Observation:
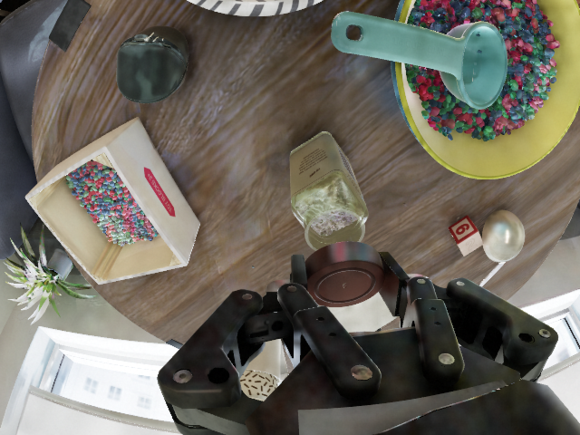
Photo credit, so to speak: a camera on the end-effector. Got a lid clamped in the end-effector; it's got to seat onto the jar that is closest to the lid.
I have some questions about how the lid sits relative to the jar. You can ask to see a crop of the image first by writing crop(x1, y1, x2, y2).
crop(280, 170, 420, 310)
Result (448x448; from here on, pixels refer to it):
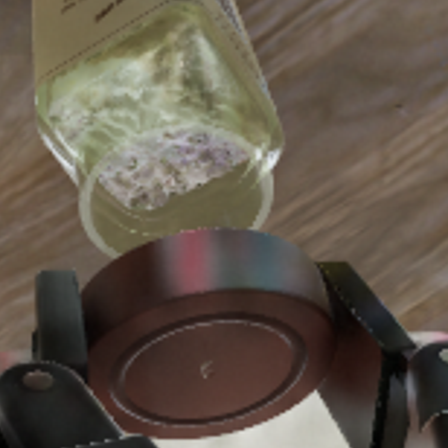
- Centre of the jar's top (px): (177, 202)
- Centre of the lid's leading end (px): (198, 314)
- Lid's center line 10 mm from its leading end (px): (206, 362)
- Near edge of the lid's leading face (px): (182, 230)
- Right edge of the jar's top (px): (273, 182)
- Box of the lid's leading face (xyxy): [71, 226, 323, 385]
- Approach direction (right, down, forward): [-0.02, -0.62, 0.78]
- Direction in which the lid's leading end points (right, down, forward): [-0.03, -0.68, 0.73]
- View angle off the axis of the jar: 43°
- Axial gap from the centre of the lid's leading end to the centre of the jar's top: 29 mm
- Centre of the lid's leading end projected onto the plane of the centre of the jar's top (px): (176, 202)
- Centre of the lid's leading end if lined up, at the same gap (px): (199, 315)
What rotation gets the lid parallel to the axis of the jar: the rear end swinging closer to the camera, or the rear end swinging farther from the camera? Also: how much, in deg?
Closer, 5°
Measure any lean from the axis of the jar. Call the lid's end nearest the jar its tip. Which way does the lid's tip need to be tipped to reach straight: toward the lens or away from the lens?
Away from the lens, by 5°.
